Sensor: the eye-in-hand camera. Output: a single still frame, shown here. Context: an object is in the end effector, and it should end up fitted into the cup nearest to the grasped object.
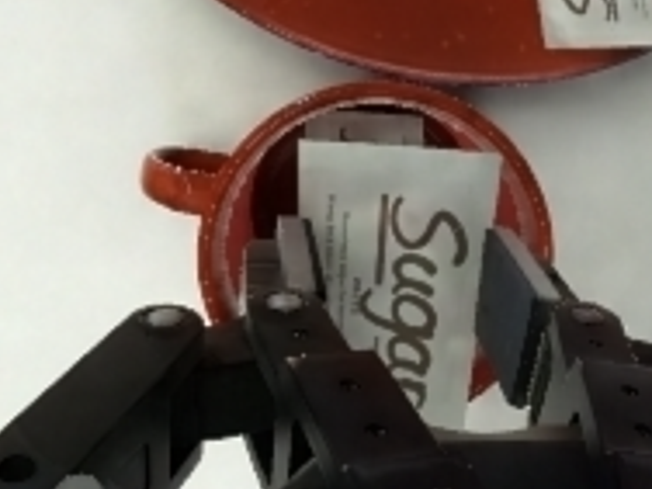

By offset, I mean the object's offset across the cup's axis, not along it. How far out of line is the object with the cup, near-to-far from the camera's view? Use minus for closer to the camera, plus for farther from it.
-1.8 mm
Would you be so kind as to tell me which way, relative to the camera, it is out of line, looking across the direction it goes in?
Toward the camera
